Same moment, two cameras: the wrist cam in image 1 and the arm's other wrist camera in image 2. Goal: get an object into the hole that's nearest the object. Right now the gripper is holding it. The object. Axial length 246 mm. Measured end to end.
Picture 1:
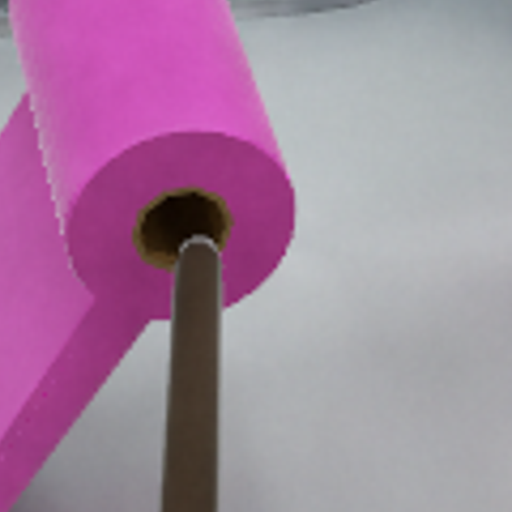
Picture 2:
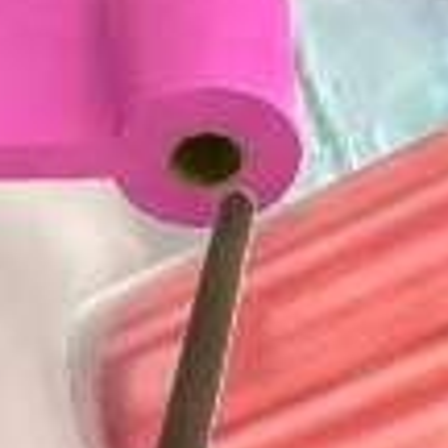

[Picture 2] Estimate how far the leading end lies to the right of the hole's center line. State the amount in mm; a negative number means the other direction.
3.4
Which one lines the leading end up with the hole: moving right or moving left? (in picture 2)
left
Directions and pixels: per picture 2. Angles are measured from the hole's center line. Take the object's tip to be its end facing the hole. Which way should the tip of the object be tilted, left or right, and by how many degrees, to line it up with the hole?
Left, 10.6 degrees
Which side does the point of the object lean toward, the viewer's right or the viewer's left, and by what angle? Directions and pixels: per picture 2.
The viewer's right, 10.6°
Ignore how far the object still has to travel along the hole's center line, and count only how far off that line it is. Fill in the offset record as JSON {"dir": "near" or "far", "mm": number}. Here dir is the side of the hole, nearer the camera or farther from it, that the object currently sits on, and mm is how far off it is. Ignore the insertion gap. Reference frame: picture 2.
{"dir": "near", "mm": 1.8}
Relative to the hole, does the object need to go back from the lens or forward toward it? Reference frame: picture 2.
Back from the lens, 1.8 mm.
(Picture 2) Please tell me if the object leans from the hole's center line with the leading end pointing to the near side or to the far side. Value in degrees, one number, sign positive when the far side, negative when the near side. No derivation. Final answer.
8.2
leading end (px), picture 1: (199, 250)
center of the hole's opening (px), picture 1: (182, 229)
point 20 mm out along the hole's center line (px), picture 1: (224, 371)
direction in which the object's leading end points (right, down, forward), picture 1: [0.02, -0.80, 0.60]
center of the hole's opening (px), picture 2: (206, 160)
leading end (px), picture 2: (239, 199)
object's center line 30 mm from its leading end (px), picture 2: (196, 386)
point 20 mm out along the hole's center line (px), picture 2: (213, 295)
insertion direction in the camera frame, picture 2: [-0.02, -0.84, 0.55]
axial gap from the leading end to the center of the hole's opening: 8.2 mm
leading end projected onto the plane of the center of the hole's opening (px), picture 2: (235, 145)
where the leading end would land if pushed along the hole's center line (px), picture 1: (182, 194)
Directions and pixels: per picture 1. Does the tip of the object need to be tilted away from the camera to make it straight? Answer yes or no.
yes
